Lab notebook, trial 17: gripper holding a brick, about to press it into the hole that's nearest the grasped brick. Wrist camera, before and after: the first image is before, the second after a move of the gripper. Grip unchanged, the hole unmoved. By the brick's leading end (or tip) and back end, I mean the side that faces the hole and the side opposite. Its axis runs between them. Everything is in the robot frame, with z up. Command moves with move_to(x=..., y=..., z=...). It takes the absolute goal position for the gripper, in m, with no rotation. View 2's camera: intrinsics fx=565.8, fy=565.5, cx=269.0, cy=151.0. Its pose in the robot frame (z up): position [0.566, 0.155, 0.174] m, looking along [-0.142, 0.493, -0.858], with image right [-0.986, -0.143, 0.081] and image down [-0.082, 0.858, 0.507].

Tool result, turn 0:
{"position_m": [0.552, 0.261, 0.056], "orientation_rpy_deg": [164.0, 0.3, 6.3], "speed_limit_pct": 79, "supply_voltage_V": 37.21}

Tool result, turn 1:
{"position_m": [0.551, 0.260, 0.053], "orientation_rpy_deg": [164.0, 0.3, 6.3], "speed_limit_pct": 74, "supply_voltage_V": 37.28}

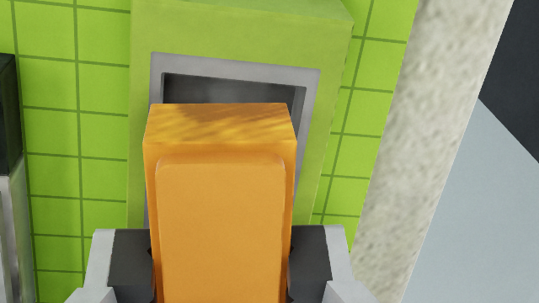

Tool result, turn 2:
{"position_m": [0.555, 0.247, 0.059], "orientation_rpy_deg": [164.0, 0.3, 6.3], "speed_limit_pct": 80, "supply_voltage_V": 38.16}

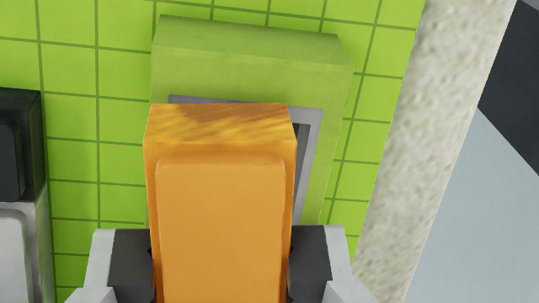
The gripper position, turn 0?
[0.552, 0.261, 0.056]
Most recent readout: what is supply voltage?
38.16 V
